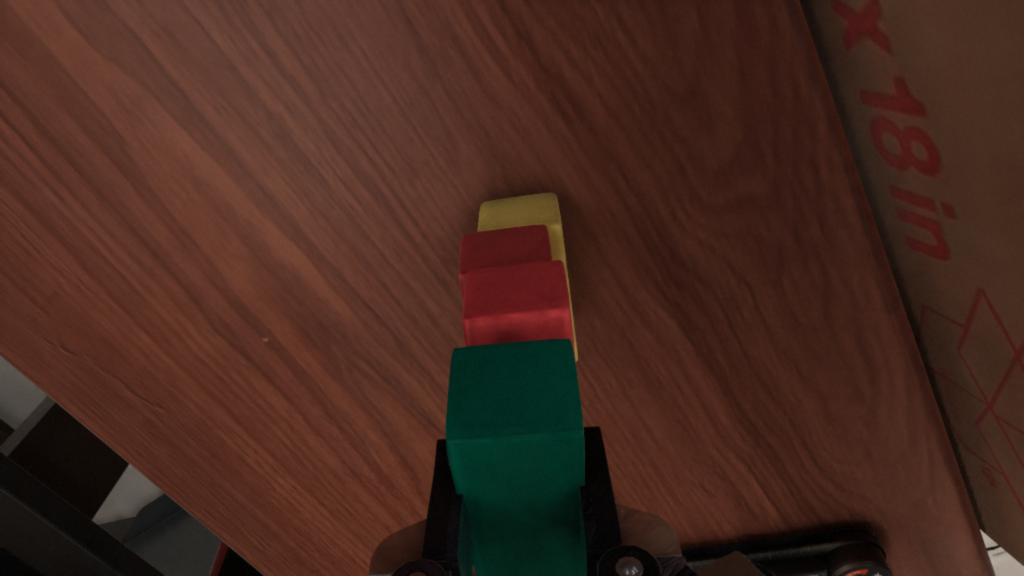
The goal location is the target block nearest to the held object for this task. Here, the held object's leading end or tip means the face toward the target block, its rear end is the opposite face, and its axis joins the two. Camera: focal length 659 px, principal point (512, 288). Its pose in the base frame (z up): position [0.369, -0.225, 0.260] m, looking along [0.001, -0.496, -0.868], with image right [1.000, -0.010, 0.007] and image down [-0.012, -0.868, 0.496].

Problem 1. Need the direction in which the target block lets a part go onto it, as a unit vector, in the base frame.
[0.00, 0.00, -1.00]
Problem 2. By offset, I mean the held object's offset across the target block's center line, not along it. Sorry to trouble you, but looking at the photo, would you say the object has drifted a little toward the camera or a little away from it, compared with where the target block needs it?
toward
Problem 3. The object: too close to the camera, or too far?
Too close
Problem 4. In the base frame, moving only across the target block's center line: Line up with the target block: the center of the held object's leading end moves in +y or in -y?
-y
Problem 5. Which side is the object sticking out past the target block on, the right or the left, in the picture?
left
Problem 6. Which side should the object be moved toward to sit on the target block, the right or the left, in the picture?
right
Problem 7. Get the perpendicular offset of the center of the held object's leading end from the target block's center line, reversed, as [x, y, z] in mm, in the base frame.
[1.9, -2.0, 0.0]
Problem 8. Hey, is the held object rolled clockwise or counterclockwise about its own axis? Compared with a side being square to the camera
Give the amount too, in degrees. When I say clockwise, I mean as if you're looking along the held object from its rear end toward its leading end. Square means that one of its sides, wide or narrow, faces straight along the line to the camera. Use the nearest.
counterclockwise, 2.5°
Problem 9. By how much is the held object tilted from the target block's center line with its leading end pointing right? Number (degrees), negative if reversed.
-0.9
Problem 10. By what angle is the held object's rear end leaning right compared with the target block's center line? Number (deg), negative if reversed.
+0.9
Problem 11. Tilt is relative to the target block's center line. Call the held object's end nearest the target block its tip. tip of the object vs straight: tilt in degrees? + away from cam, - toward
-8.4°
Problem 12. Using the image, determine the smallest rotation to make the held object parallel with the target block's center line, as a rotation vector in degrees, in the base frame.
[-8, -1, 0]
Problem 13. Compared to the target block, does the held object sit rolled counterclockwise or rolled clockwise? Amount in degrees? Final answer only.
clockwise, 1.4°
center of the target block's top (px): (526, 404)
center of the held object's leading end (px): (520, 423)
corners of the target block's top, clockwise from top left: (458, 320), (572, 308), (585, 476), (488, 484)
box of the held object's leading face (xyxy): [451, 336, 577, 493]
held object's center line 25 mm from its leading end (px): (525, 505)
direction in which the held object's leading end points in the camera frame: [-0.03, -0.62, 0.79]
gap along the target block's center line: 10.2 mm
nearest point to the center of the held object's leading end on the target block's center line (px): (527, 428)
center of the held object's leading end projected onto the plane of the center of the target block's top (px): (520, 398)
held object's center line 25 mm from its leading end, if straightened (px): (522, 495)
